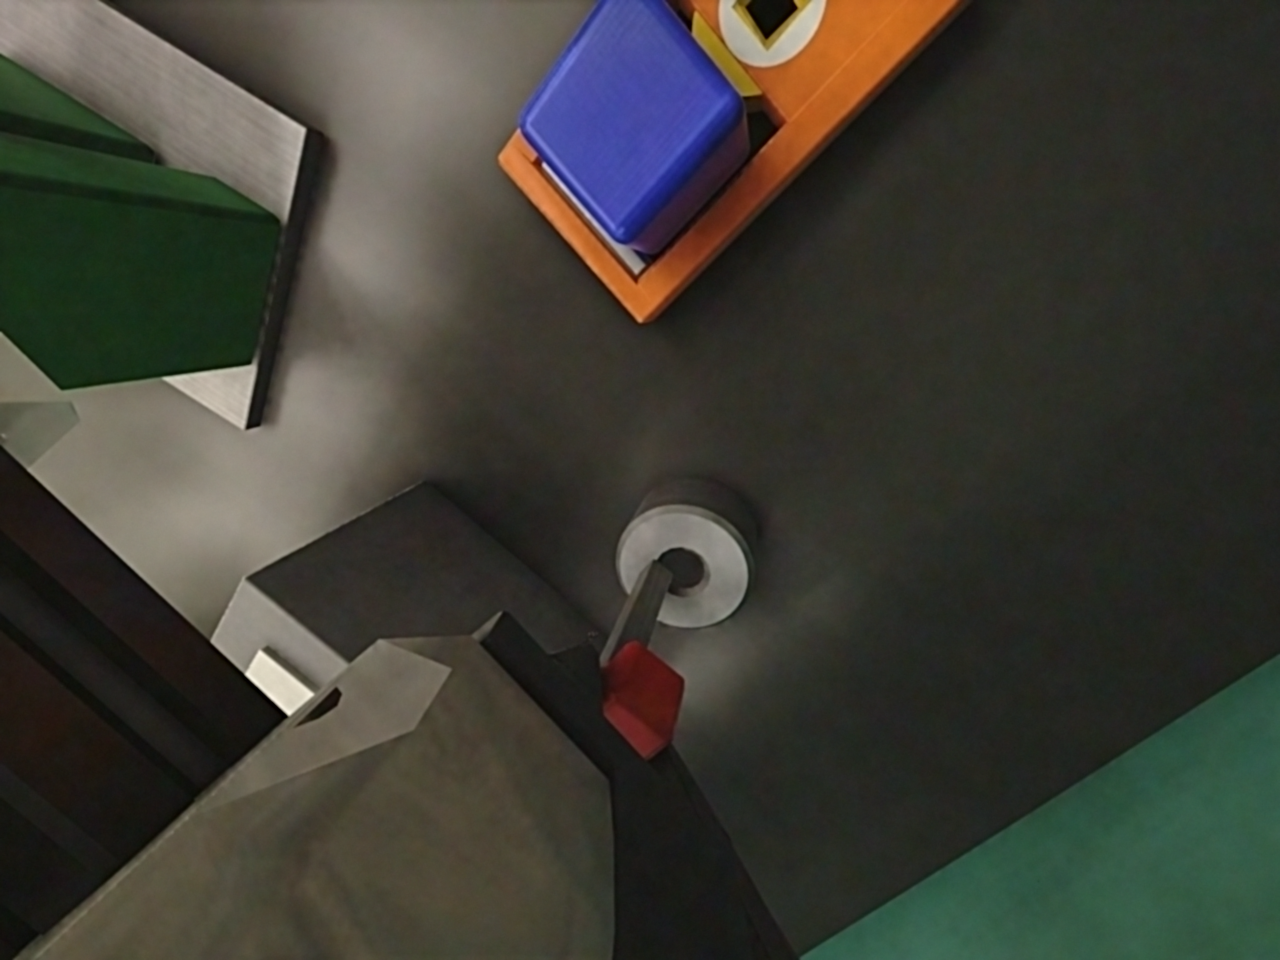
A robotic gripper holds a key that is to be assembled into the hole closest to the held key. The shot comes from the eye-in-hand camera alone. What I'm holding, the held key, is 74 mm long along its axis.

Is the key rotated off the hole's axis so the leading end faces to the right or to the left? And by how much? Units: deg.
0°
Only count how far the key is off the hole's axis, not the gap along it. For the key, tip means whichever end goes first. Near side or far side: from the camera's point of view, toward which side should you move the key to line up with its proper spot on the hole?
Near side
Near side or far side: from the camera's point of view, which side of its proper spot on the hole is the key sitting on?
Far side
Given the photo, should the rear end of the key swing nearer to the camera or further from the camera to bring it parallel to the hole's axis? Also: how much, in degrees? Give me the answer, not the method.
nearer, 1°
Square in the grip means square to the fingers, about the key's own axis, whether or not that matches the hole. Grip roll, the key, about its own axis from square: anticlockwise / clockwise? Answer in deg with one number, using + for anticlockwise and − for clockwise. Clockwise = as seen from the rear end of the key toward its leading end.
12
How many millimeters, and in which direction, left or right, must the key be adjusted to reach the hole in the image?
7.4 mm, right
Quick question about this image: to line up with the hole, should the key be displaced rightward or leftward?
It should be displaced rightward.
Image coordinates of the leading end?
(656, 573)
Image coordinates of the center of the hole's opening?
(682, 572)
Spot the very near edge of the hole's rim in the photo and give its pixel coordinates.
(690, 550)
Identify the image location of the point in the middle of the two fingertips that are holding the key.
(601, 704)
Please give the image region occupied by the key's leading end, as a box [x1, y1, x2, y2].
[639, 557, 674, 588]
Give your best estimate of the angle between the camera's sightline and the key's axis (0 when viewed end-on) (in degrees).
33°
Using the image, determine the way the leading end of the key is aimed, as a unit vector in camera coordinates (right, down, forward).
[0.24, -0.35, 0.91]
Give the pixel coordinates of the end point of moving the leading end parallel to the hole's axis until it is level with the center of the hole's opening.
(657, 570)
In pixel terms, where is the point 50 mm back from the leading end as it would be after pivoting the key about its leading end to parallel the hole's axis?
(611, 684)
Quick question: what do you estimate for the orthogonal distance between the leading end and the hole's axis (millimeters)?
7.8 mm
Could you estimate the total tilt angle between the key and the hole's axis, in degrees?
1°
